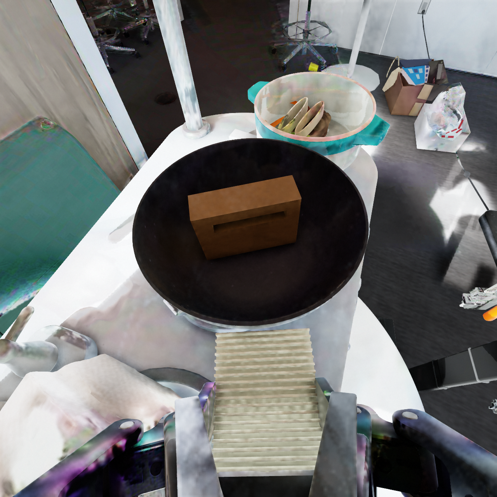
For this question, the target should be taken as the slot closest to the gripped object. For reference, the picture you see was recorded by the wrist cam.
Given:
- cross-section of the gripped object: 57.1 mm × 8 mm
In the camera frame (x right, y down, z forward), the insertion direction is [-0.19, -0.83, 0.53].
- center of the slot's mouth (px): (249, 222)
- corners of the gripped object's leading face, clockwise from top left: (215, 332), (309, 327), (308, 331), (217, 336)
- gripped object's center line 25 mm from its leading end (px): (264, 376)
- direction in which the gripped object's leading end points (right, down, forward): [-0.03, -0.85, 0.52]
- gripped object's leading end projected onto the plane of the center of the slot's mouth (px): (238, 223)

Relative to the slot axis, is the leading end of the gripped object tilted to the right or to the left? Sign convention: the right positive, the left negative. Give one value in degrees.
9

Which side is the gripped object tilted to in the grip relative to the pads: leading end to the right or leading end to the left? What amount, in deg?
0°
